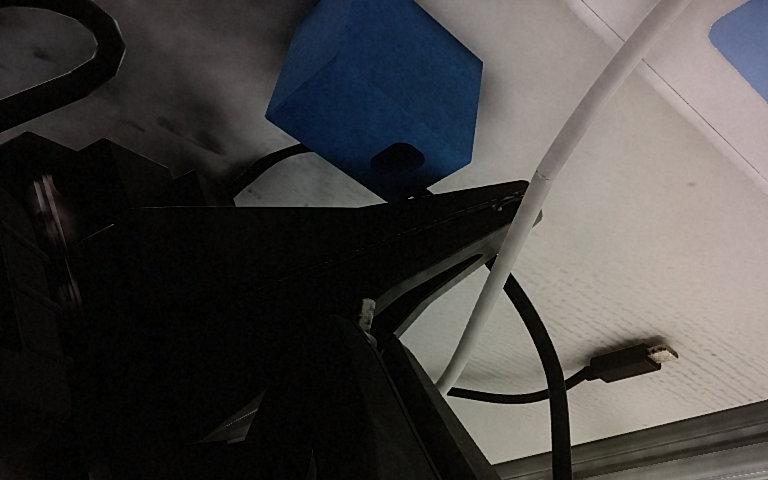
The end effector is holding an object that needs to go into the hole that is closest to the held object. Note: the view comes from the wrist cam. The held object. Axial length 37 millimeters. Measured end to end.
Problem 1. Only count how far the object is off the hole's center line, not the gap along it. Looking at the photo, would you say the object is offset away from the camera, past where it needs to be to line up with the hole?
Yes

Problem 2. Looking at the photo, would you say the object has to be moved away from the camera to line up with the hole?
No

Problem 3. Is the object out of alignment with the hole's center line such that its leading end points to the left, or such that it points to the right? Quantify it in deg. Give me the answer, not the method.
Right, 1°

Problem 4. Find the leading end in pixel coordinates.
(357, 306)

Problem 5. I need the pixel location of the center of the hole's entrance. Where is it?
(397, 161)

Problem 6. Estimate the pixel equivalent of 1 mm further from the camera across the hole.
3.4

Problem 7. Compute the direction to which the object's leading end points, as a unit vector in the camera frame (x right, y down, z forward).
[0.17, -0.80, 0.57]

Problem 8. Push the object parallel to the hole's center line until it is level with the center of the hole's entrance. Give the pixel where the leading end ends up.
(387, 166)

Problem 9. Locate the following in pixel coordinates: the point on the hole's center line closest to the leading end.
(368, 302)

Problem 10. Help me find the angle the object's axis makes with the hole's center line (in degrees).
1°
